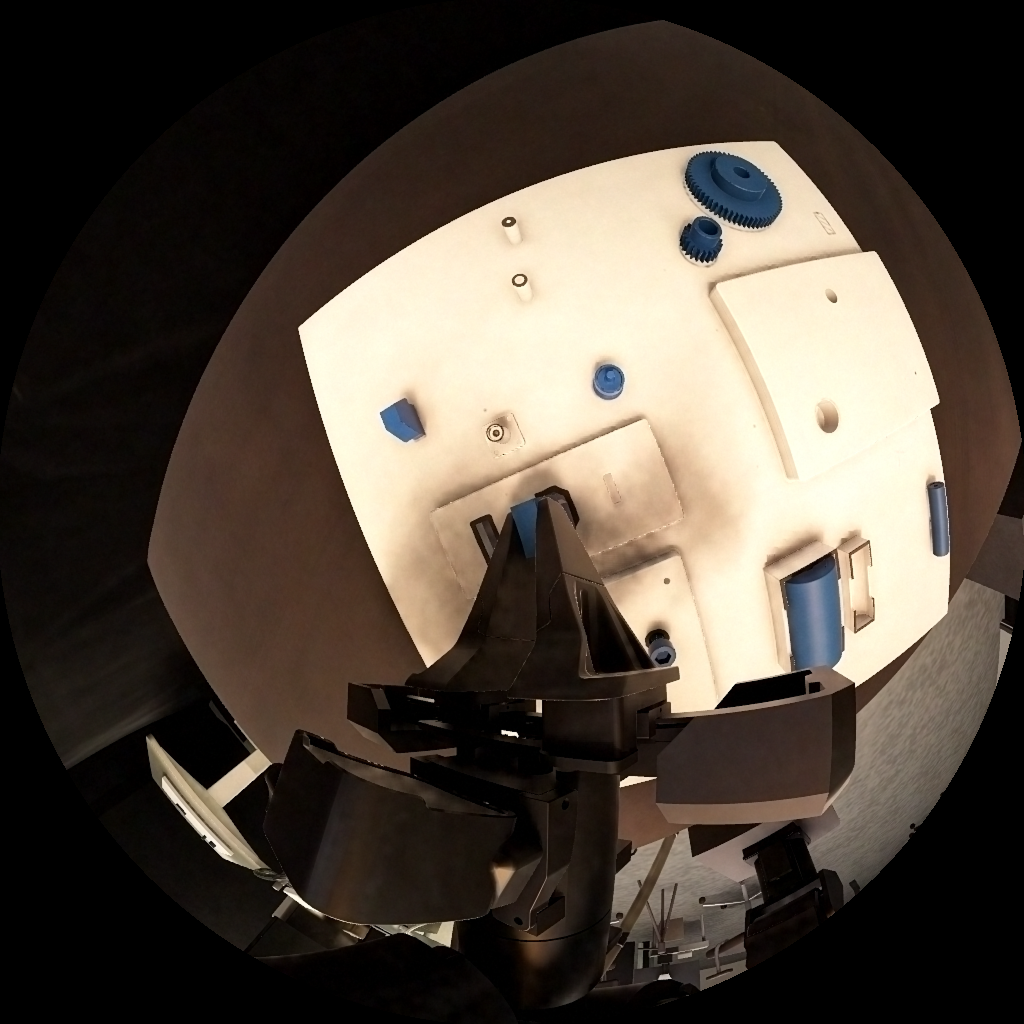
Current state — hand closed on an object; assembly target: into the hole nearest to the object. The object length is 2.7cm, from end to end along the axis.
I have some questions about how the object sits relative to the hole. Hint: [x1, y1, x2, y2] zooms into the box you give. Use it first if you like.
[530, 450, 640, 560]
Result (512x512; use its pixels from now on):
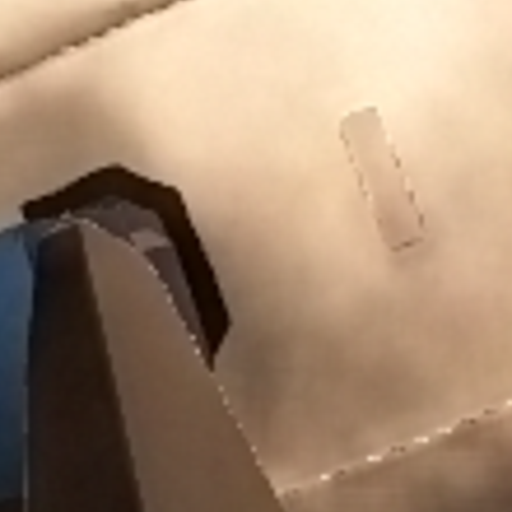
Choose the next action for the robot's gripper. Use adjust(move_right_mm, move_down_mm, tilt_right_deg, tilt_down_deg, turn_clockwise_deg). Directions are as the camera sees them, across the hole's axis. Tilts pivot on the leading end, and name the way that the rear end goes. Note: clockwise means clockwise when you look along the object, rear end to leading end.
adjust(-3.3, -1.8, 25, -2, 0)
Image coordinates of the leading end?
(159, 317)
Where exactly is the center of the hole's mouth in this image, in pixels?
(133, 284)
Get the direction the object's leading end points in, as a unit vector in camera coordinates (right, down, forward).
[0.60, -0.14, 0.78]
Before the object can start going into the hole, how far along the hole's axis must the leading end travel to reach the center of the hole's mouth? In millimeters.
Hard to tell when looking along the axis: about 6 to 24 mm. A side view would help.
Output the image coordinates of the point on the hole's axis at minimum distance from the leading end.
(125, 297)
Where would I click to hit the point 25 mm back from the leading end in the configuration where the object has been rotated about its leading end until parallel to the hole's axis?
(138, 363)
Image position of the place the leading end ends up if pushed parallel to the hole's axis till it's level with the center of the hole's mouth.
(166, 303)
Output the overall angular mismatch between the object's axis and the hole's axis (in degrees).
25 degrees
